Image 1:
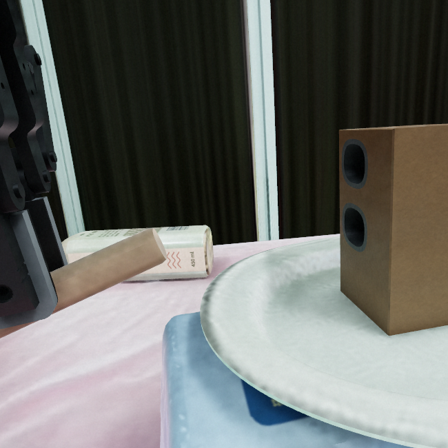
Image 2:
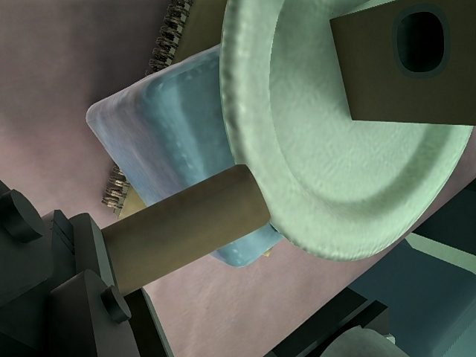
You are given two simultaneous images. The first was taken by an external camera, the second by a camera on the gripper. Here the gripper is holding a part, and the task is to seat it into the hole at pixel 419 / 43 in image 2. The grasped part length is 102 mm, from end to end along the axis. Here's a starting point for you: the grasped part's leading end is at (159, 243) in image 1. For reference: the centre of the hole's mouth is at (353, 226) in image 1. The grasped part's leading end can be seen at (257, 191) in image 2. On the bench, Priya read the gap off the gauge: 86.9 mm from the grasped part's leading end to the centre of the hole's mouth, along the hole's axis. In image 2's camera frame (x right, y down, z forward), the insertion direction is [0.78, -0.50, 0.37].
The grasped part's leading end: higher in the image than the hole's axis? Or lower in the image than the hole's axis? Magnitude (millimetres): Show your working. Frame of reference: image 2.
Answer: Leading end at (257, 191), hole at (419, 43)
Gap along the axis ≈ 86.9 mm
Pushed straight in, it lands at (437, 68)
Its miss has a component of 30.8 px down in the image
Scale that way ≈ 2.72 px/mm
Offset = 30.8 / 2.72 = 11.3 mm
Answer: 11.3 mm lower

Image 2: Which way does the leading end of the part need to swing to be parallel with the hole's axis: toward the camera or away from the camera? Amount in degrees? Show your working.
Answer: If it were straight, the part would be seen about 66° from end-on
It's seen about 84° from end-on
Its tail end leans 84 - 66 = 18° away from the camera, so its leading end points toward the camera
Answer: 18° away

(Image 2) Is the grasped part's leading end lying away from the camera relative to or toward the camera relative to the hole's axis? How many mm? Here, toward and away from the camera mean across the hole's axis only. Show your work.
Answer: Image 2: leading end at (257, 191), hole at (419, 43)
Image 1: leading end at (159, 243), hole at (353, 226)
Let g be the gap along the axis, d the offset away from image 2's camera, and s the offset downward in image 2
s ≈ 11.3 mm
In image 2 it looks 46.8 mm out along the axis: 0.55 g + 0.83 d - 0.06 s = 46.8
In image 1 it looks 74.7 mm out along the axis: 0.91 g - 0.07 d - 0.4 s = 74.7
Solving: g = 87.0 mm, d = -0.5 mm
Answer: 0.5 mm toward
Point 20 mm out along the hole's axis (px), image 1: (313, 231)
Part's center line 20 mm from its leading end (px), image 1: (111, 265)
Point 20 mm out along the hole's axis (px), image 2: (386, 63)
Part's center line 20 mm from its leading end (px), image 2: (189, 225)
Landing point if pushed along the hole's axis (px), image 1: (363, 220)

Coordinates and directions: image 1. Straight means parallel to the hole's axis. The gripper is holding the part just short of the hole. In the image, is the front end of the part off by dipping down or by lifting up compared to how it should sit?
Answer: up

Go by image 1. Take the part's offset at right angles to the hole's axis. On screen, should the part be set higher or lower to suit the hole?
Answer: lower
